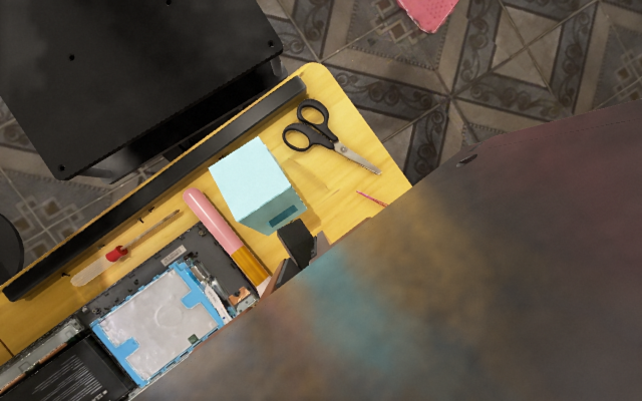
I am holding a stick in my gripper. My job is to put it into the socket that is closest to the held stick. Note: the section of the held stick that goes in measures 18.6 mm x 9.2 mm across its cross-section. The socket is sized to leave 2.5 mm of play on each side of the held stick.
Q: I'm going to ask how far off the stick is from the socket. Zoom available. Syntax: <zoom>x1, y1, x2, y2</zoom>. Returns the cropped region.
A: <zoom>240, 190, 350, 300</zoom>
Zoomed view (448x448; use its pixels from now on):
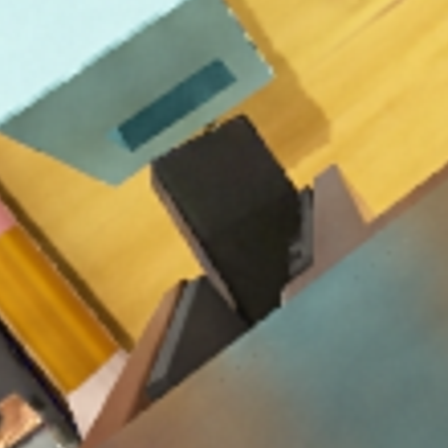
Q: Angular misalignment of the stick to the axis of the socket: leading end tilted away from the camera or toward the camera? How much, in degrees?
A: 0.0°
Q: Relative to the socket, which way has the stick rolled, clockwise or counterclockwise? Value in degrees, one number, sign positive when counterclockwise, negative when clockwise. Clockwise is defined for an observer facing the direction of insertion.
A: -20.6
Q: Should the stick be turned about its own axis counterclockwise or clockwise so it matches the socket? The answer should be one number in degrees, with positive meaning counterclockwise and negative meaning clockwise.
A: +20.6
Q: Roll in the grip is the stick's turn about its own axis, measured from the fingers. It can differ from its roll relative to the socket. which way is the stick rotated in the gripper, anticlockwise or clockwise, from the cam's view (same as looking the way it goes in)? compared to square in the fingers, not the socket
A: clockwise
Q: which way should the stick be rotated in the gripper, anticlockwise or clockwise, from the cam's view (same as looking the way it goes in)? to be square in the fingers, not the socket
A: anticlockwise
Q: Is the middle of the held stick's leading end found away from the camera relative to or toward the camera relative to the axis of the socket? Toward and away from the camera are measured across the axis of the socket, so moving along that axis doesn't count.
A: Toward
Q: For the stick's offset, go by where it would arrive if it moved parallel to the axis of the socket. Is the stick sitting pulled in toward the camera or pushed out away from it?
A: Pulled in toward the camera, 6 mm.
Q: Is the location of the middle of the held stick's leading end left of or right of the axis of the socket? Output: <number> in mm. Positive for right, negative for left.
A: 0
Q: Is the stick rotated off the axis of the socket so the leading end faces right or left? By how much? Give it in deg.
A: Left, 0.9°
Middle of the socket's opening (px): x=173, y=106
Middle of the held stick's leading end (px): x=195, y=145
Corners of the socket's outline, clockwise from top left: x=103, y=135, x=218, y=57, x=237, y=80, x=131, y=152
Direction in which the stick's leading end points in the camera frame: [-0.56, -0.76, 0.34]
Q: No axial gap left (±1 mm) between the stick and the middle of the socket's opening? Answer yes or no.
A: No
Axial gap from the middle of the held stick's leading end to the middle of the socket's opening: 11 mm
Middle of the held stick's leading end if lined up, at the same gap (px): x=203, y=154
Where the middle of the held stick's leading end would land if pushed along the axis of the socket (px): x=165, y=96
